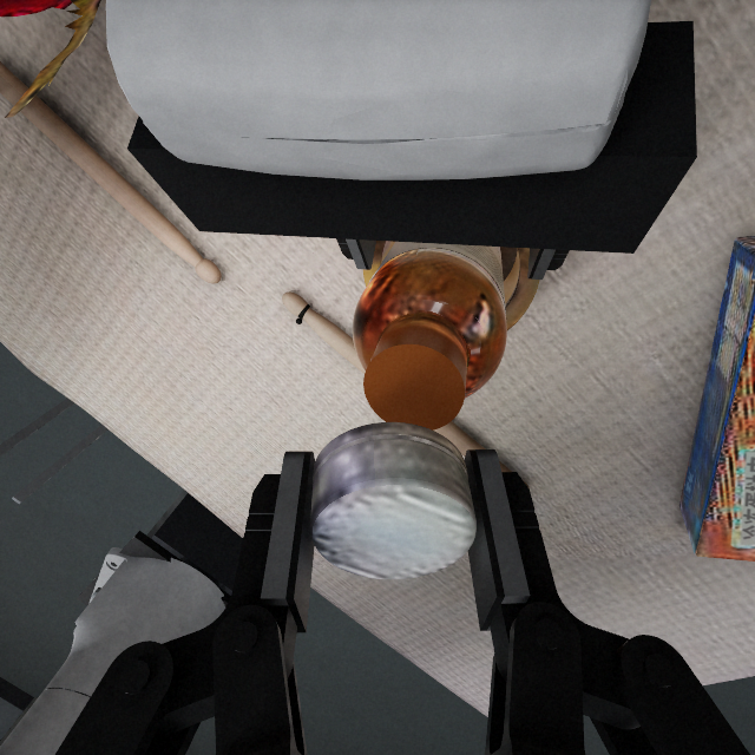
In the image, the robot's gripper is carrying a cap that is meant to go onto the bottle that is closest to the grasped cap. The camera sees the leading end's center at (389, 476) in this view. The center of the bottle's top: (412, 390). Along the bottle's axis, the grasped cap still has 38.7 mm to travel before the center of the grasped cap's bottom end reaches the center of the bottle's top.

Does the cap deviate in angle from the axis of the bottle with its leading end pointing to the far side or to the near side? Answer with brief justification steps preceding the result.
Leading end at (389, 476)
10 mm back along its center line: (390, 507)
If it were straight, that would be at (381, 503)
The difference has a component of 2.4 px to the far side
At about 2.82 px/mm, that's 2.4 / 2.82 = 0.9 mm
Its back end leans asin(0.9 / 10) = 5° that way, so its leading end points to the near side
So: near side
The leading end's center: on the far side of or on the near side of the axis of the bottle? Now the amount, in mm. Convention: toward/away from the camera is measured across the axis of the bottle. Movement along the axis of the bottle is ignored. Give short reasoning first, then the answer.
Leading end at (389, 476), bottle at (412, 390)
Gap along the axis ≈ 38.7 mm
Pushed straight on, it lands at (413, 399)
Its miss has a component of 8.4 px to the far side
Scale that way ≈ 2.5 px/mm
Offset = 8.4 / 2.5 = 3.4 mm
So: 3.4 mm to the far side
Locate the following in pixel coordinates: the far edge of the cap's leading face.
(373, 520)
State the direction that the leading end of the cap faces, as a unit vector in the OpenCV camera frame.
[-0.01, -0.62, 0.78]
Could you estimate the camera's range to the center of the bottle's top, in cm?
16.0 cm
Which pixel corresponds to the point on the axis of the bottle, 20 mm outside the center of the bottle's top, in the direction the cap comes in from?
(401, 425)
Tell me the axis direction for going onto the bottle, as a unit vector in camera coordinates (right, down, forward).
[0.23, -0.50, 0.84]
